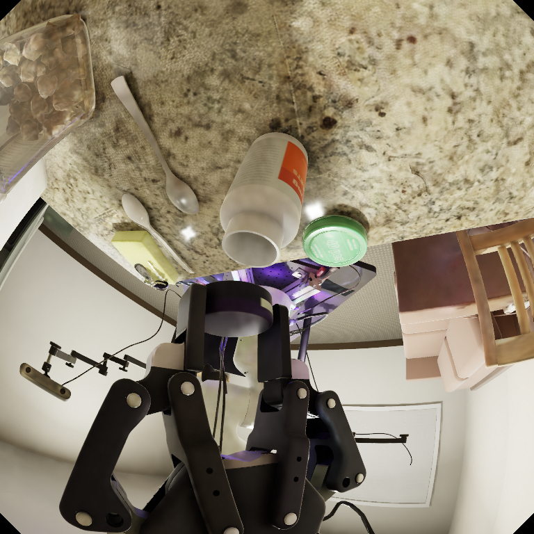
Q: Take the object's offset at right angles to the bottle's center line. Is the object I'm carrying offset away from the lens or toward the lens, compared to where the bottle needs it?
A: It's offset away from the lens.
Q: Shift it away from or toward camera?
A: Toward
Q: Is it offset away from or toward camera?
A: Away
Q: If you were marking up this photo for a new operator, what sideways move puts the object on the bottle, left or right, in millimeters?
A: Right, 1.7 mm
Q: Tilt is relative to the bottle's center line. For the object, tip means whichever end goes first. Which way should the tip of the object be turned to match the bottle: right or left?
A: Right
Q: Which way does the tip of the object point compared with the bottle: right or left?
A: Left
